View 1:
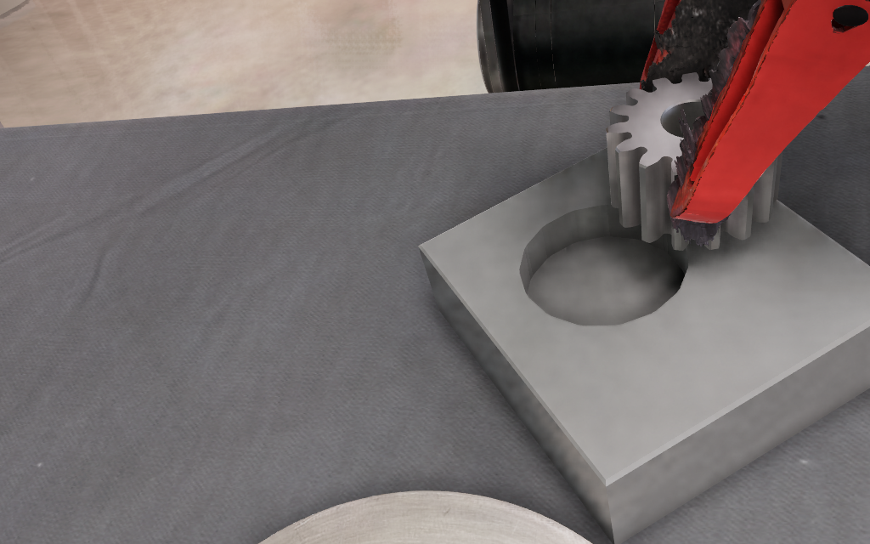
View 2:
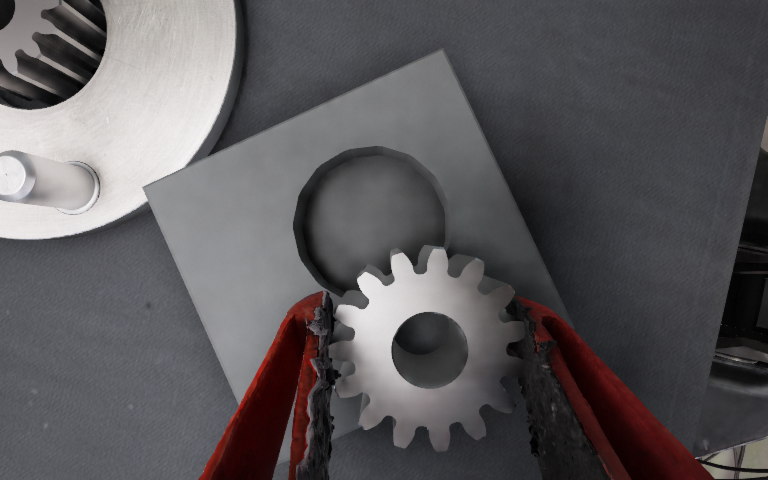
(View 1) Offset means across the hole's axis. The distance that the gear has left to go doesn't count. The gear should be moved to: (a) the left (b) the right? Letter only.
a
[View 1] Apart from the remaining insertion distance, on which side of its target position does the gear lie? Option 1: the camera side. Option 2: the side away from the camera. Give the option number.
2
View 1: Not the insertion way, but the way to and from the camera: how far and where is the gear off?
17 mm too far from the camera
